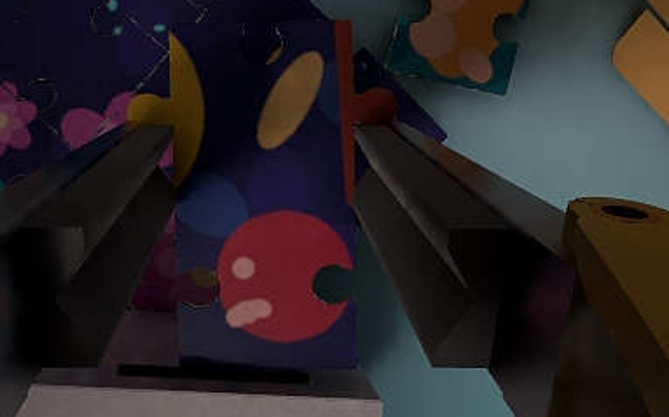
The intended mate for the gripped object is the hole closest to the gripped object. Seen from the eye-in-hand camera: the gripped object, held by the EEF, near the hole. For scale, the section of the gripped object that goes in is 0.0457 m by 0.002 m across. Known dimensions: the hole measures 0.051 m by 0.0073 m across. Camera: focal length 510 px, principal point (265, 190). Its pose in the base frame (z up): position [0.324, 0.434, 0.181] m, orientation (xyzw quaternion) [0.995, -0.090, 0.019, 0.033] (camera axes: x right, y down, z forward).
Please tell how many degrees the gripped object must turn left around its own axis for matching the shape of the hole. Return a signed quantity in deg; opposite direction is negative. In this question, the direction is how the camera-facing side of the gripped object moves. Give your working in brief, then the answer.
Across its leading end, its midline runs from (180, 371) to (356, 368)
Matched to the hole, that would run from (179, 374) to (354, 366)
So it's rolled about 4° left
So: -4
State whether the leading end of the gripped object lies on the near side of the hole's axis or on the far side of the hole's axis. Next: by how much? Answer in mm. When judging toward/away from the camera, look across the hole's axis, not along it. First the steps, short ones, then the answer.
Leading end at (268, 370), hole at (215, 374)
Gap along the axis ≈ 2.3 mm
Pushed straight in, it lands at (267, 378)
Its miss has a component of 1.2 px to the near side
Scale that way ≈ 1.64 px/mm
Offset = 1.2 / 1.64 = 0.7 mm
So: Near side, 0.7 mm
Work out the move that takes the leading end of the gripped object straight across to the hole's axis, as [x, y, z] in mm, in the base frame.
[-13.2, 3.5, -1.1]
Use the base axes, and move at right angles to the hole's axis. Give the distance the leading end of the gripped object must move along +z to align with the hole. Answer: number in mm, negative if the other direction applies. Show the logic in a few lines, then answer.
Move right ≈ -13.6 mm, along [0.97, -0.25, 0.03]
Move to the far side ≈ 0.7 mm, along [0.03, -0.01, -1.00]
z: -13.6 × 0.03 + 0.7 × -1.0 = -1.1 mm
So: -1.1
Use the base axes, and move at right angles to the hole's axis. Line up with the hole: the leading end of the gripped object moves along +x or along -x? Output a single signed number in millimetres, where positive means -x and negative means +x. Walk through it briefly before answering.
Move right ≈ -13.6 mm, along [0.97, -0.25, 0.03]
Move to the far side ≈ 0.7 mm, along [0.03, -0.01, -1.00]
x: -13.6 × 0.97 + 0.7 × 0.03 = -13.2 mm
So: +13.2
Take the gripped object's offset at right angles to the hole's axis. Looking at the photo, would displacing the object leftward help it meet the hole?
Yes
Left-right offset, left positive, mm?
-13.6 mm
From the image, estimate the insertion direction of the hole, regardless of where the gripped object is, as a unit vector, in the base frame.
[-0.25, -0.97, 0.00]
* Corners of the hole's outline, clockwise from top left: (118, 363), (310, 372), (314, 384), (111, 375)
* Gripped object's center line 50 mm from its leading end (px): (263, 176)
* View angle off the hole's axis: 67 degrees
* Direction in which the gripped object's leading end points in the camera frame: [0.02, 1.00, 0.04]
